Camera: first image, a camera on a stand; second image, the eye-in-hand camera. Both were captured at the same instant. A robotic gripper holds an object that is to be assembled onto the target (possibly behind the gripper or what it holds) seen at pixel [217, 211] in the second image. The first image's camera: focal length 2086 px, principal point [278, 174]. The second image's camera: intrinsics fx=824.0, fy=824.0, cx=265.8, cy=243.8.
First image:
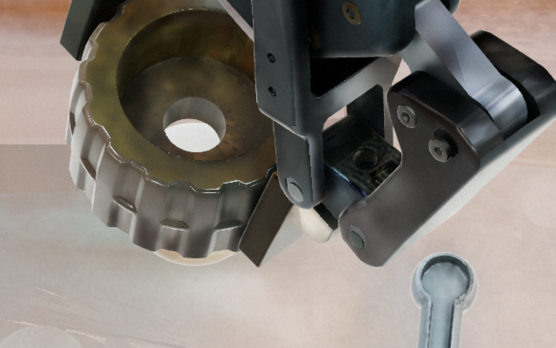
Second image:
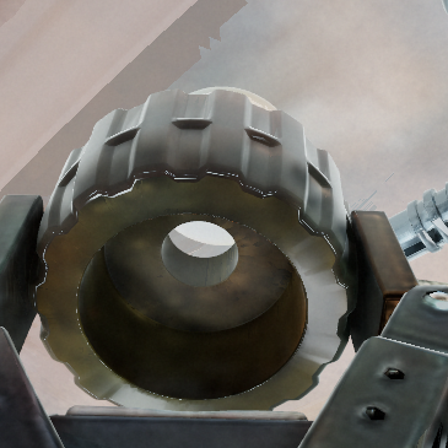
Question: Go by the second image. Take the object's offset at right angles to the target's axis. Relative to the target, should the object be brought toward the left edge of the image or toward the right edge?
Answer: It should be brought toward the right edge.
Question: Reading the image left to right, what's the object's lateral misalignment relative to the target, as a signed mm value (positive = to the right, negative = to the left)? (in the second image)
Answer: -2.6 mm
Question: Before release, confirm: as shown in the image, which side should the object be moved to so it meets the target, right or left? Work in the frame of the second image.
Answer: Right
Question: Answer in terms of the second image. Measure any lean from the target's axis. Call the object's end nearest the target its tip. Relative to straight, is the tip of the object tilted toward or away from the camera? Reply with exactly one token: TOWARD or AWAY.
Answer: AWAY
